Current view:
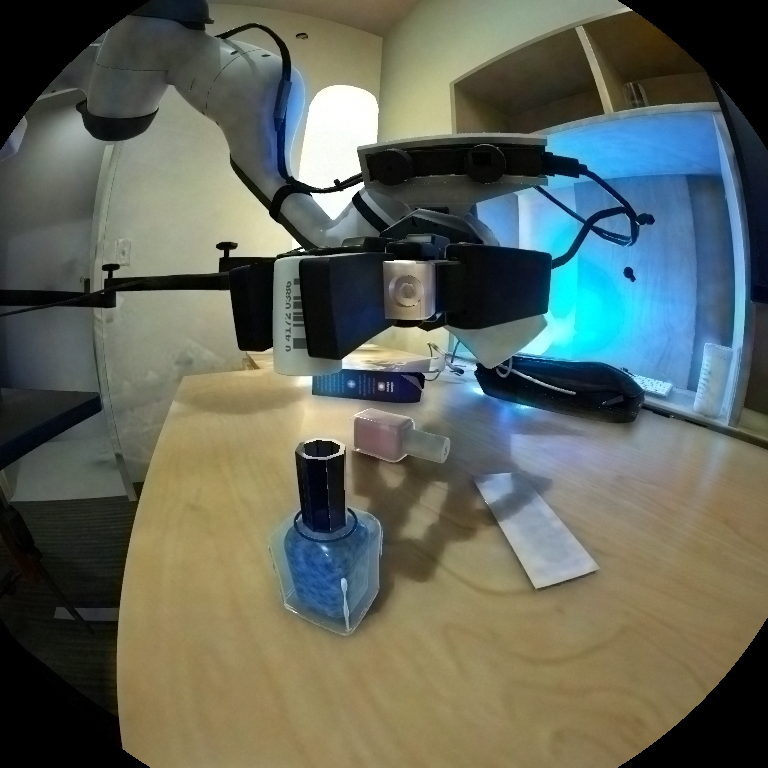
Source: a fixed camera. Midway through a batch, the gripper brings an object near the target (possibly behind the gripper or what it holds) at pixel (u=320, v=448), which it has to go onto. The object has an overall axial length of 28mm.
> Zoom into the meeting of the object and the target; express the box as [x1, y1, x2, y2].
[230, 310, 390, 470]
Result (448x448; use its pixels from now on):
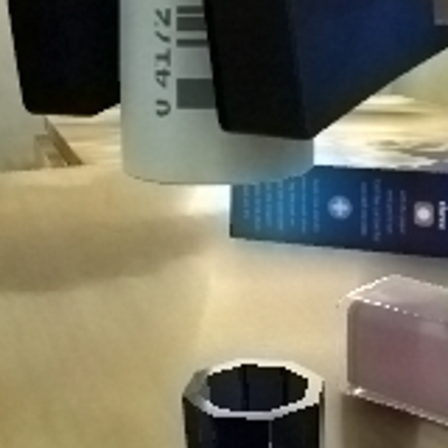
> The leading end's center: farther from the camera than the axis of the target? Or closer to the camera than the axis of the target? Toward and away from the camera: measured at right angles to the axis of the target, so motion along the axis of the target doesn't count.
farther
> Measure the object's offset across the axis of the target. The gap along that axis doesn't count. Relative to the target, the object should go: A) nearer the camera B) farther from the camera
A
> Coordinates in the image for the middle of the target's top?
(253, 387)
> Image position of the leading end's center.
(218, 165)
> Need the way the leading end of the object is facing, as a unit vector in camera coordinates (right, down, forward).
[-0.03, 0.97, 0.24]
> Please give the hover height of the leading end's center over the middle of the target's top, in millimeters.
20.1 mm
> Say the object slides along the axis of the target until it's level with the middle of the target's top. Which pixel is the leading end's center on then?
(226, 368)
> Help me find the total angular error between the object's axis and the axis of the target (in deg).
1°
